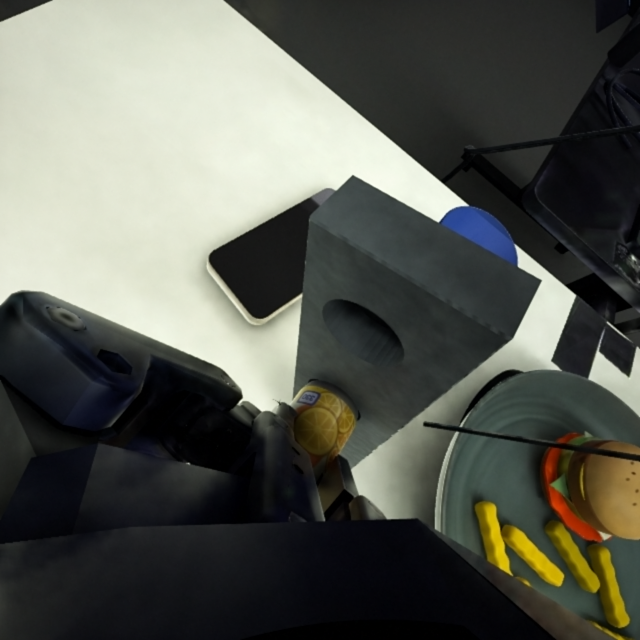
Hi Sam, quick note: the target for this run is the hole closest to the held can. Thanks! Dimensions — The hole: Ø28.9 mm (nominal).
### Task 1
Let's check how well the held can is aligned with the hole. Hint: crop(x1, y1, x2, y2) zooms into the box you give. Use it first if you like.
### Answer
crop(270, 340, 400, 470)
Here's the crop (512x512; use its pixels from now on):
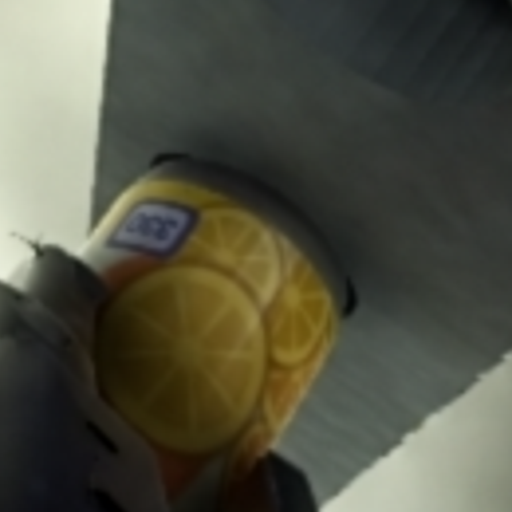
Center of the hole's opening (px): (251, 236)
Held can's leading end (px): (242, 244)
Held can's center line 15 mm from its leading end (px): (173, 348)
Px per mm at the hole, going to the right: 8.8
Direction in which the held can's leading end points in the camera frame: [0.50, -0.57, 0.65]
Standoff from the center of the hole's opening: 3 mm
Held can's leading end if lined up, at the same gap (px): (234, 260)
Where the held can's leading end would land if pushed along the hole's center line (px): (260, 220)

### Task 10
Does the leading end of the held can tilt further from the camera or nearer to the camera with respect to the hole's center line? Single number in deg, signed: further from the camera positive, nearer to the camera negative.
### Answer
14

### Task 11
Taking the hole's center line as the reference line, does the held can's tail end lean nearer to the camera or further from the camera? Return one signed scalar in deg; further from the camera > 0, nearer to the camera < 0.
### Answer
-14

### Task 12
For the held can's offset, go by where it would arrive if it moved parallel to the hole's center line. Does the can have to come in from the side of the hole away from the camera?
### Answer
No

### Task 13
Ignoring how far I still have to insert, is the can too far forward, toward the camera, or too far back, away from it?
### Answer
It's too far forward.
